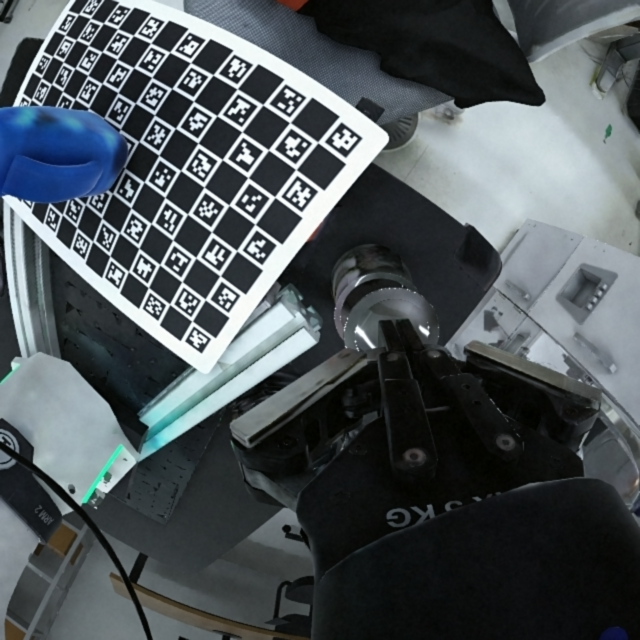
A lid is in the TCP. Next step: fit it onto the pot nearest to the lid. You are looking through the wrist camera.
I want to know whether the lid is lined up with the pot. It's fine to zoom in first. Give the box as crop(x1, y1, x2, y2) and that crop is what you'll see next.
crop(260, 220, 470, 430)
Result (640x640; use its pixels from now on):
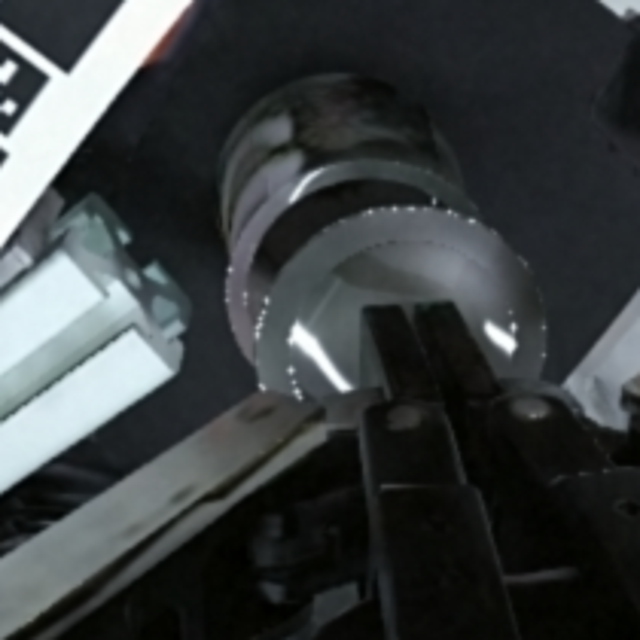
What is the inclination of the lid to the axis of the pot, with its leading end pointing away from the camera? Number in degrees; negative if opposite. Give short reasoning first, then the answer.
Leading end at [402, 347]
10 mm back along its center line: [409, 368]
If it were straight, that would be at [409, 372]
The difference has a component of 3.8 px nearer to the camera
At about 4.92 px/mm, that's 3.8 / 4.92 = 0.8 mm
Its rear end leans asin(0.8 / 10) = 5° that way, so its leading end points further from the camera
Final answer: 5
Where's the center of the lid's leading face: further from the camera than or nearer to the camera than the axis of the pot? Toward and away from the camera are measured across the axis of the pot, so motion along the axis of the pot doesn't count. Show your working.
Leading end at [402, 347], pot at [365, 294]
Gap along the axis ≈ 13.2 mm
Pushed straight on, it lands at [393, 317]
Its miss has a component of 29.2 px further from the camera
Scale that way ≈ 4.58 px/mm
Offset = 29.2 / 4.58 = 6.4 mm
Final answer: Further
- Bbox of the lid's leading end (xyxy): [254, 203, 544, 475]
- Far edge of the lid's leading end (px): [432, 471]
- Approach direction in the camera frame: [0.08, -0.41, 0.91]
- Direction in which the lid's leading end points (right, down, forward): [0.08, -0.34, 0.94]
